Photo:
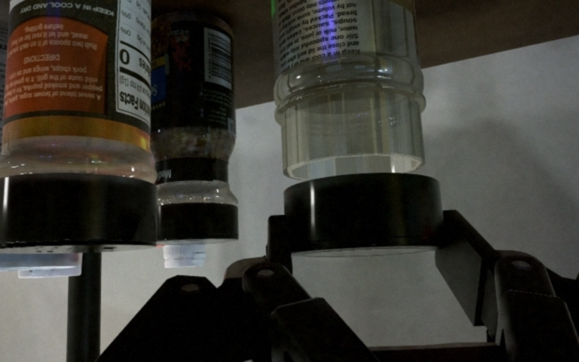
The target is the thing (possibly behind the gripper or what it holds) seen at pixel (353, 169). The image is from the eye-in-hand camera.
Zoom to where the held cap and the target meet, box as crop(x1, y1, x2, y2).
crop(230, 60, 520, 350)
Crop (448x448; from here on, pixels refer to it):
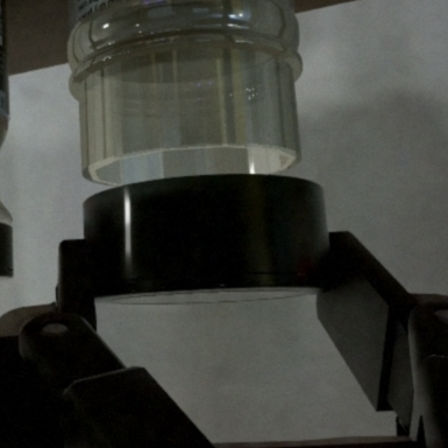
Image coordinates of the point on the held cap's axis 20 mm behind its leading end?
[206, 287]
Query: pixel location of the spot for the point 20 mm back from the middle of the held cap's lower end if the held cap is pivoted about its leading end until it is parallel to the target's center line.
[207, 288]
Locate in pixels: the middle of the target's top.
[190, 169]
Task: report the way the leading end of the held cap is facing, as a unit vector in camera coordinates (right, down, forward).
[-0.03, -0.98, 0.21]
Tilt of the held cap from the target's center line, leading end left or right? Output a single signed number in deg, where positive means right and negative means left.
0
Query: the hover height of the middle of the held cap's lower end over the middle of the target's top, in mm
7.7 mm
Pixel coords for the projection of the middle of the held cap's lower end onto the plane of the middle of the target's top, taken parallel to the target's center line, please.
[198, 167]
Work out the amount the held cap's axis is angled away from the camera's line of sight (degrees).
80°
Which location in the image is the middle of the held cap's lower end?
[200, 199]
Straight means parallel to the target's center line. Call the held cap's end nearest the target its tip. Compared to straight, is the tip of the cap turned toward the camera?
No
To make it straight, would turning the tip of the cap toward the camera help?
Yes
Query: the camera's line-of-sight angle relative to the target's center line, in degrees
79°
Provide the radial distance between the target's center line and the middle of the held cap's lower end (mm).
2.9 mm
